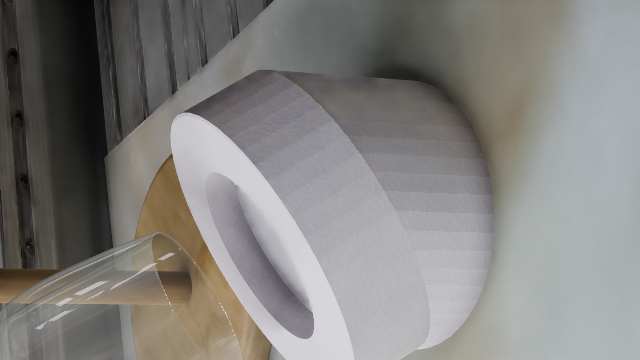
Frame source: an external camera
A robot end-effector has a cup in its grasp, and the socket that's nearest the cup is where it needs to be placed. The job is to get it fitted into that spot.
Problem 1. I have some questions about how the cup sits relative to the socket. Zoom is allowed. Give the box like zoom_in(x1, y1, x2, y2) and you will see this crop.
zoom_in(100, 70, 390, 360)
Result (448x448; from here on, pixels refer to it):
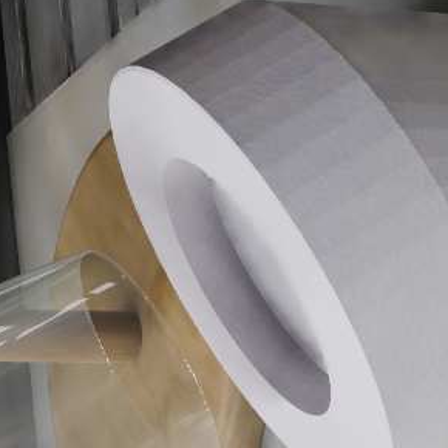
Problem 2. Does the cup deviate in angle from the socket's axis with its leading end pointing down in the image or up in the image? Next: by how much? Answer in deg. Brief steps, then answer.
Leading end at x=149, y=365
30 mm back along its center line: x=57, y=418
If it were straight, that would be at x=58, y=421
The difference has a component of 2.8 px up in the image
At about 3.66 px/mm, that's 2.8 / 3.66 = 0.8 mm
Its back end leans asin(0.8 / 30) = 2° that way, so its leading end points down in the image
Final answer: down, 2°
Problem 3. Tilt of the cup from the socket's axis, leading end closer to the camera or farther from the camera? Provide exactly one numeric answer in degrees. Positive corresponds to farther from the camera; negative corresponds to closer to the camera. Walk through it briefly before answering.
If it were straight, the cup would be seen about 77° from end-on
It's seen about 75° from end-on
Its back end leans 77 - 75 = 2° closer to the camera, so its leading end points farther from the camera
Final answer: 2
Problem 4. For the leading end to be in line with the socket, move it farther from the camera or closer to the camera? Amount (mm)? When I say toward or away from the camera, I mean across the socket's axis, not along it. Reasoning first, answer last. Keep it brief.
Leading end at x=149, y=365, socket at x=245, y=287
Gap along the axis ≈ 31.5 mm
Pushed straight in, it lands at x=243, y=308
Its miss has a component of 11.9 px farther from the camera
Scale that way ≈ 0.97 px/mm
Offset = 11.9 / 0.97 = 12.3 mm
Final answer: closer, 12.3 mm
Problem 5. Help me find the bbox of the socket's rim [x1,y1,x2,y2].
[163, 158, 330, 415]
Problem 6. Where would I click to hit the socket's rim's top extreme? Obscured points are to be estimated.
x=168, y=160
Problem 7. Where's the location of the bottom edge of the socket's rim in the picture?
x=322, y=415
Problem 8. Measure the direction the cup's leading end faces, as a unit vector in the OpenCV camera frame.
[0.82, -0.46, 0.35]
